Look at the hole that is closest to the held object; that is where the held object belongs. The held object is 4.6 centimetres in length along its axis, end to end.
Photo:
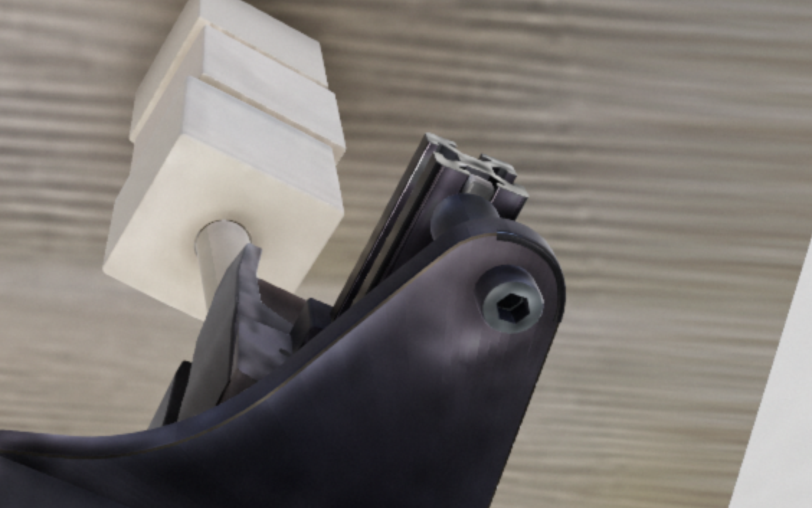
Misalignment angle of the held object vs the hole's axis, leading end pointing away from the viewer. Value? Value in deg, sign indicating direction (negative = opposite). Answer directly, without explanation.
1
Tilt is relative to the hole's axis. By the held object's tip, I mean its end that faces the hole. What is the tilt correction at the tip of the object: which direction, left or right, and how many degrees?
Right, 5°
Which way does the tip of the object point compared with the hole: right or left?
Left
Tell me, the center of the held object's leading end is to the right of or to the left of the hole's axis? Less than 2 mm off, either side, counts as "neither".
neither
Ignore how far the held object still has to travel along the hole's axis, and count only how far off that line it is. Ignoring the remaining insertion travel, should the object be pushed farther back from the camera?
Yes.
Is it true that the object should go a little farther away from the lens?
Yes
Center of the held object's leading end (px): [222, 243]
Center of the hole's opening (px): [223, 245]
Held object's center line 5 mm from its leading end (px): [225, 257]
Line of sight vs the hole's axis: 27°
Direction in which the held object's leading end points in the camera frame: [-0.08, -0.35, 0.93]
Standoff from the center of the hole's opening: 4.3 mm
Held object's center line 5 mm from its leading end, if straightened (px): [222, 258]
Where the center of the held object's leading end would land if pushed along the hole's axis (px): [222, 231]
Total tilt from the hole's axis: 5°
